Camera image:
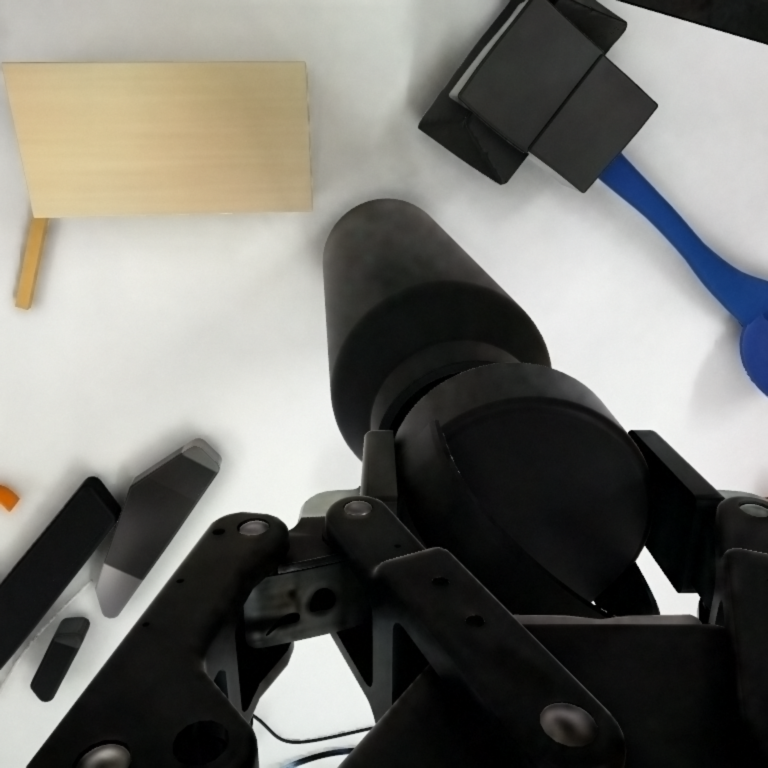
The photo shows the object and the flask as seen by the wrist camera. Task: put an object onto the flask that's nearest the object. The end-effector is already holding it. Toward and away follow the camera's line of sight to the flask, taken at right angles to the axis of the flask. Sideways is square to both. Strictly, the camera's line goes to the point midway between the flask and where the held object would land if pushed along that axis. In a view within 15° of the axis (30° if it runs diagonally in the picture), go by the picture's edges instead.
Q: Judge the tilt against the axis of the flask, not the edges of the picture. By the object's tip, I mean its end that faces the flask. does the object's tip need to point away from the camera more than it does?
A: no

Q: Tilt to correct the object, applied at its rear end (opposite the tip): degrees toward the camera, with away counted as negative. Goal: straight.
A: -3°

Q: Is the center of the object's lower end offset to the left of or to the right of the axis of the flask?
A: Right

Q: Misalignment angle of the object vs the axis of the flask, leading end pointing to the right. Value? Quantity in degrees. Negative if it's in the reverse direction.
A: 4

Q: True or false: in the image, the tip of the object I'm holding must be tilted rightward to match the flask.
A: False
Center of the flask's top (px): (467,447)
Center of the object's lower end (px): (503,470)
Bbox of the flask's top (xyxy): [375, 360, 558, 526]
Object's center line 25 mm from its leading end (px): (524,526)
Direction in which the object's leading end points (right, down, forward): [-0.02, -0.37, 0.93]
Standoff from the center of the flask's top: 16.3 mm
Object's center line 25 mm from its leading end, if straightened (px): (533,528)
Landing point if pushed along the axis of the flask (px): (488,441)
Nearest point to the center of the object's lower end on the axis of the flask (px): (481,478)
